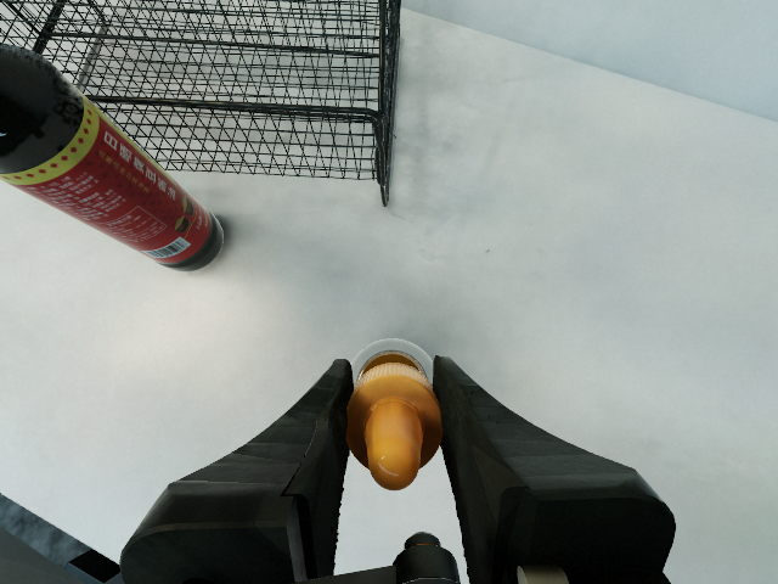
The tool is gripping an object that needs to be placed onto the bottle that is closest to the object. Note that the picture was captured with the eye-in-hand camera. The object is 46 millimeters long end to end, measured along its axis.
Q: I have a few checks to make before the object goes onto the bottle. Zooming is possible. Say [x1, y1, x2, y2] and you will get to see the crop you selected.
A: [290, 310, 500, 520]
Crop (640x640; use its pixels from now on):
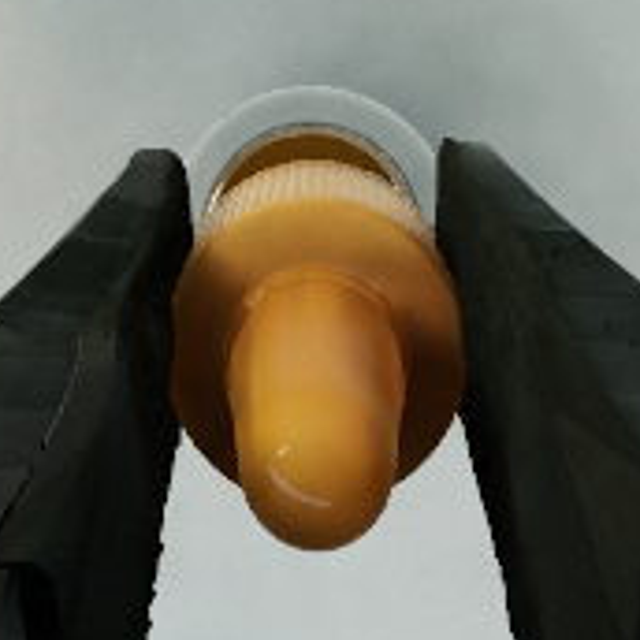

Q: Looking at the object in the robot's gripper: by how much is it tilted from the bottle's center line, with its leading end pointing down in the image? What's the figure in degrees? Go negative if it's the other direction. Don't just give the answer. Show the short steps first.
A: Leading end at [315, 294]
30 mm back along its center line: [316, 401]
If it were straight, that would be at [315, 315]
The difference has a component of 87.4 px down in the image
At about 12.44 px/mm, that's 87.4 / 12.44 = 7.0 mm
Its tail end leans asin(7.0 / 30) = 13° that way, so its leading end points up in the image
Final answer: -13

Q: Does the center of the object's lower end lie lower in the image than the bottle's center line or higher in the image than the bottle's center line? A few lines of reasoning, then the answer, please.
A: Leading end at [315, 294], bottle at [310, 234]
Gap along the axis ≈ 10.7 mm
Pushed straight on, it lands at [315, 289]
Its miss has a component of 54.6 px down in the image
Scale that way ≈ 8.28 px/mm
Offset = 54.6 / 8.28 = 6.6 mm
Final answer: Lower

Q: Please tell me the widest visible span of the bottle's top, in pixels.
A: 206 px

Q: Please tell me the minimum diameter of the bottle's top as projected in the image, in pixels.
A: 196 px

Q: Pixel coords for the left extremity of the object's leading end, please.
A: [181, 294]

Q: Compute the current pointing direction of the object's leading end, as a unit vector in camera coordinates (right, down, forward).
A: [0.01, 0.04, 1.00]

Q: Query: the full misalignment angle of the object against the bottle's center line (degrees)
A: 14°

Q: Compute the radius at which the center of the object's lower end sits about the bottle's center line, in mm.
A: 6.6 mm
